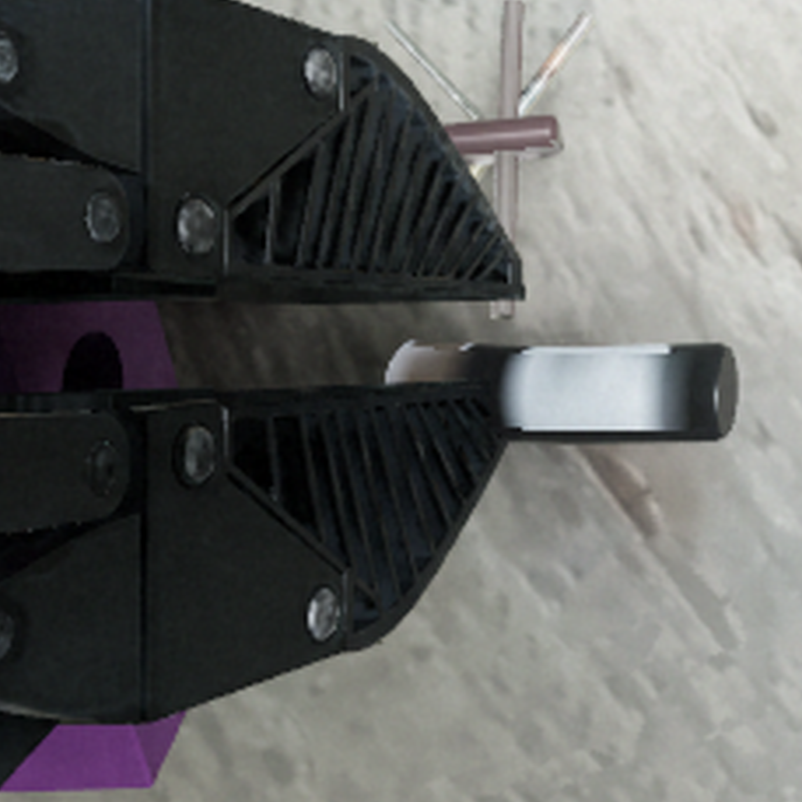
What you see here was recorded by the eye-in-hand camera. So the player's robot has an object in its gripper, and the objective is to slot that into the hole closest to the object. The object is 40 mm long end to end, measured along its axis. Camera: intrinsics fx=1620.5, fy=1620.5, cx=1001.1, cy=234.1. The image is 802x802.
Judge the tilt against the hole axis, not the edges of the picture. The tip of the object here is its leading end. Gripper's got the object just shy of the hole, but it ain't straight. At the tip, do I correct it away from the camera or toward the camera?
Toward
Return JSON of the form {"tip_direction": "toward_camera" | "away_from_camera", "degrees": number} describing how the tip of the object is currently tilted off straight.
{"tip_direction": "away_from_camera", "degrees": 14.9}
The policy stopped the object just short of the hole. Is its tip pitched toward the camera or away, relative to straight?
Its tip is pitched away from the camera.
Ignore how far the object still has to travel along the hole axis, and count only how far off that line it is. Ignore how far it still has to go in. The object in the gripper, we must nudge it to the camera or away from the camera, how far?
To the camera, 6.0 mm.
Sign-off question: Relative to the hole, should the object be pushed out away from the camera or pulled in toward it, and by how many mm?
In toward the camera, 6.0 mm
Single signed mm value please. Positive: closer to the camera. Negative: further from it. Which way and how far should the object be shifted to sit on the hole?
6.0
